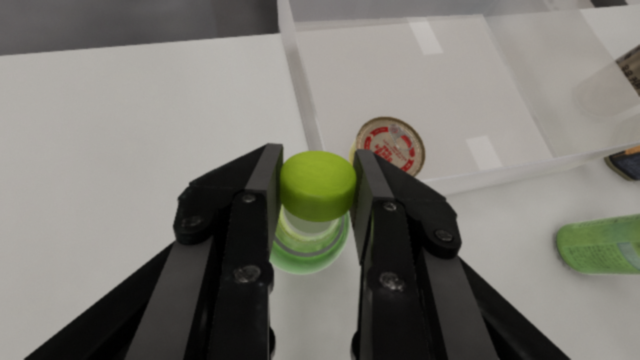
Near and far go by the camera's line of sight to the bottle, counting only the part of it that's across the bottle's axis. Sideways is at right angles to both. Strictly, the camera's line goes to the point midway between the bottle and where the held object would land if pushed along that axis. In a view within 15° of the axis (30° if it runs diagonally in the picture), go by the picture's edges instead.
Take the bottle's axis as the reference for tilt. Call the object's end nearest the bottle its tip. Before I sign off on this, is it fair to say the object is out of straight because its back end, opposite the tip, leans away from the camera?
Yes
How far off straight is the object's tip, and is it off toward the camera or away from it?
28°, toward the camera
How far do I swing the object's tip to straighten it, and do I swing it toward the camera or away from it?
28°, away from the camera
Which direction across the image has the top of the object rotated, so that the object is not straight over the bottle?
Left
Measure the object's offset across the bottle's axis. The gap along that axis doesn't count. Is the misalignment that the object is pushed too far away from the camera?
Yes
